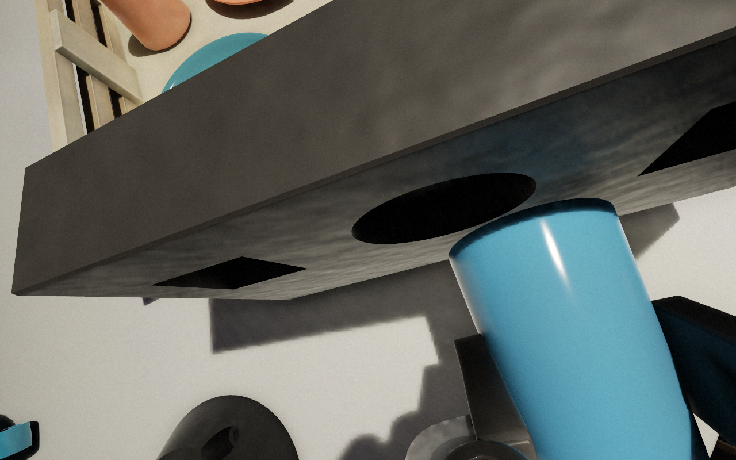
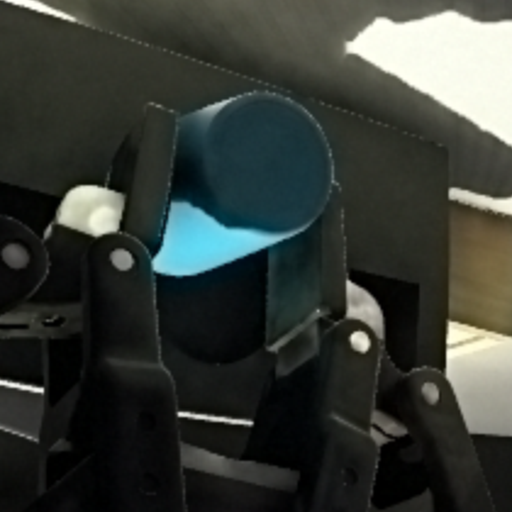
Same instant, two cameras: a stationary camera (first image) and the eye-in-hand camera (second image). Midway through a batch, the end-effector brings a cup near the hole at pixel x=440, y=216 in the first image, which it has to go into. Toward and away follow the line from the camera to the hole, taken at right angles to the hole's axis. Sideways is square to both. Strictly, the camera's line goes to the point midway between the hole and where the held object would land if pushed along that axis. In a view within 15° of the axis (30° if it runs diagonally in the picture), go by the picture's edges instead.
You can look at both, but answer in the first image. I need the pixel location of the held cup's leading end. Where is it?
(524, 236)

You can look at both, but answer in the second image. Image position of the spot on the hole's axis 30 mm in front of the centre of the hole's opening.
(274, 270)

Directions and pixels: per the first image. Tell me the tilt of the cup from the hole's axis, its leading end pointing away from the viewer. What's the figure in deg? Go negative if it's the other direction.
7

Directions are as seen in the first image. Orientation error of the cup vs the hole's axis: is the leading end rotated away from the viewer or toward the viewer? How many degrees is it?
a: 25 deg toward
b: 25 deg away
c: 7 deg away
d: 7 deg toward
c

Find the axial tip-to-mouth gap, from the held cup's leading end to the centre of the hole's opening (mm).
6.3

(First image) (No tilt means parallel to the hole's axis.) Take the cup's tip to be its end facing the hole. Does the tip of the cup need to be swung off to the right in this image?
Yes.

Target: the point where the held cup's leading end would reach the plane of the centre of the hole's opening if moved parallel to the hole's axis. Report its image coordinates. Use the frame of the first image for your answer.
(516, 214)

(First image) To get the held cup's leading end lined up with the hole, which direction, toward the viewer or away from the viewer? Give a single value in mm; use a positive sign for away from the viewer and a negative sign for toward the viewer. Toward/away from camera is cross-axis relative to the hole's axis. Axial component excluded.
-20.6

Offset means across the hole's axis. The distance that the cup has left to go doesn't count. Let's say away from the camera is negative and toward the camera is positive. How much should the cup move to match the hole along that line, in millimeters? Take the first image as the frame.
+20.6 mm

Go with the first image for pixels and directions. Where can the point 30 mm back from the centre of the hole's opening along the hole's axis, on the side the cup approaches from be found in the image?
(476, 351)

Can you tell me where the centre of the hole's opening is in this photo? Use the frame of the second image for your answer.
(218, 289)

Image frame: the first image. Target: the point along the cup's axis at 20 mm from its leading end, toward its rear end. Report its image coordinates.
(553, 312)

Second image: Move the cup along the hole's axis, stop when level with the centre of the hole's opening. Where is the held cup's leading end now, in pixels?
(168, 205)

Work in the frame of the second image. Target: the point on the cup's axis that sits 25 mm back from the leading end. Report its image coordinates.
(215, 185)

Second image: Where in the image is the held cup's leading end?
(177, 199)
